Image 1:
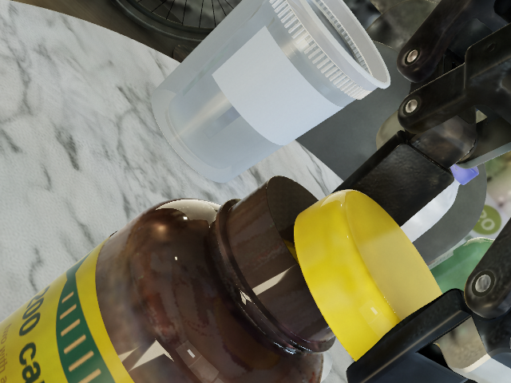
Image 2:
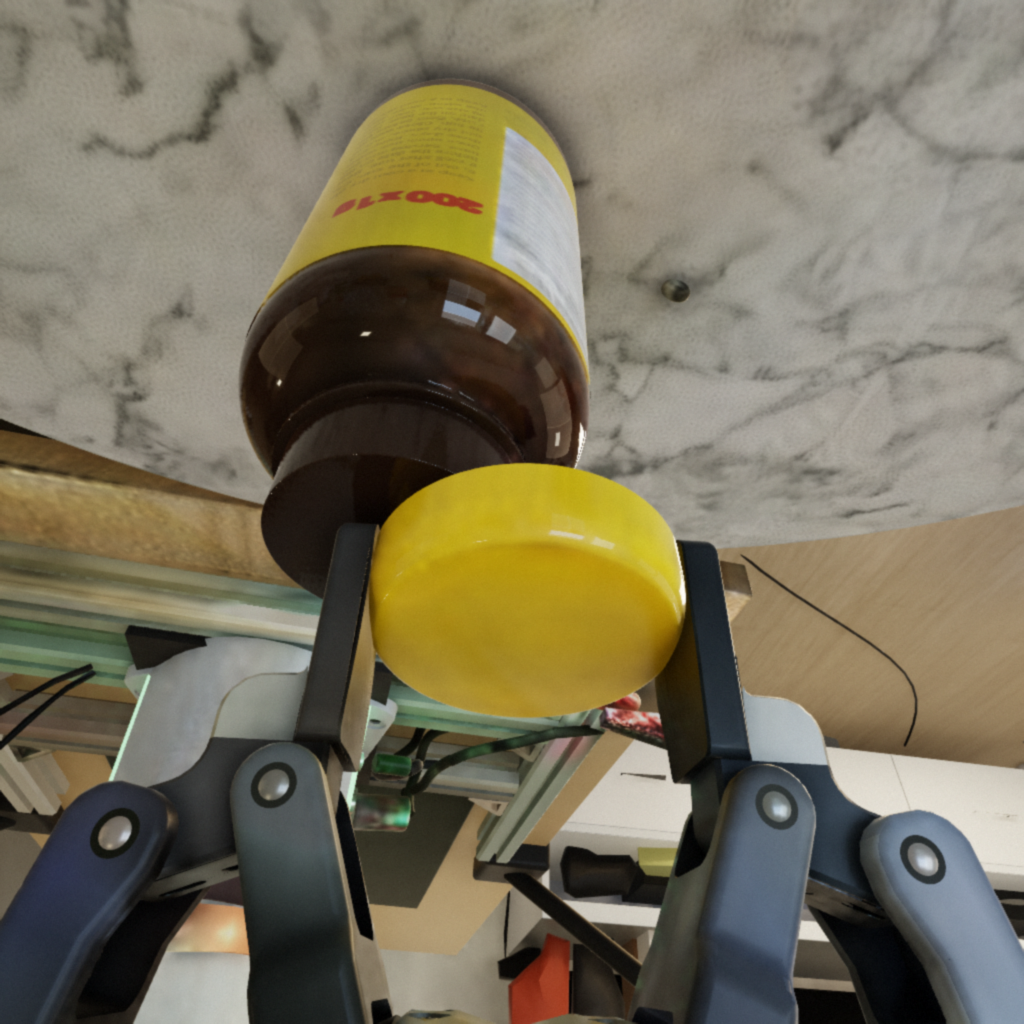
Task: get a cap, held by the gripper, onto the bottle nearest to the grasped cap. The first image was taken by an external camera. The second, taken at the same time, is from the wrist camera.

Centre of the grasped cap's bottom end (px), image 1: (357, 300)
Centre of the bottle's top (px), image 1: (321, 243)
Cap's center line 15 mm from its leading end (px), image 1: (404, 272)
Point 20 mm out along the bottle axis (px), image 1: (375, 205)
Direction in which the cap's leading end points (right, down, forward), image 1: [-0.77, 0.53, 0.36]
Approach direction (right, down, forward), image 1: [-0.74, 0.56, 0.37]
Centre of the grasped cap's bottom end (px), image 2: (524, 576)
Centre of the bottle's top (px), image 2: (390, 548)
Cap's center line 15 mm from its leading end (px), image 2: (524, 644)
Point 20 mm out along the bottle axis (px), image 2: (372, 637)
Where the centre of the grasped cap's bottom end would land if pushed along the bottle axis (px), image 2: (525, 551)
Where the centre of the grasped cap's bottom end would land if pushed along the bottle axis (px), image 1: (340, 311)

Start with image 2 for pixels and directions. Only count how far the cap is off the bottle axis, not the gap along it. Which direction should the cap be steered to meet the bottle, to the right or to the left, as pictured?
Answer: It should be steered to the left.

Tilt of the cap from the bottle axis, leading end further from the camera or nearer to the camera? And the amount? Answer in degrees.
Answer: Further, 2.2°

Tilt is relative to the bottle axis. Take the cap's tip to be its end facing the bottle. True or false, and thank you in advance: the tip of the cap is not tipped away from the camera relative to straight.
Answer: False

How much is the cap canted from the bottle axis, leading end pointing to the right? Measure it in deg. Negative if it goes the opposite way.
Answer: -0.7

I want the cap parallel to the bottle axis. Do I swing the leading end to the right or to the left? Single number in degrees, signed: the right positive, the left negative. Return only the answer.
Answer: 0.7

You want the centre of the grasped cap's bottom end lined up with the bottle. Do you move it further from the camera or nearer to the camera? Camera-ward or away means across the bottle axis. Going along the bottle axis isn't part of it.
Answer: Further

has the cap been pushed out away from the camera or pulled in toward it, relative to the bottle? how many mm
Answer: pulled in toward the camera, 3.5 mm

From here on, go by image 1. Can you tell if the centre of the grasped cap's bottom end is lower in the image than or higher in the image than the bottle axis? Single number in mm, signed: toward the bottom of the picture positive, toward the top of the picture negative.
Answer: 18.8

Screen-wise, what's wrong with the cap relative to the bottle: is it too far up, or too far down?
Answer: It's too far down on the screen.

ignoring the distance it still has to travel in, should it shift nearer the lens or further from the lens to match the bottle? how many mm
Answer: further from the lens, 18.1 mm
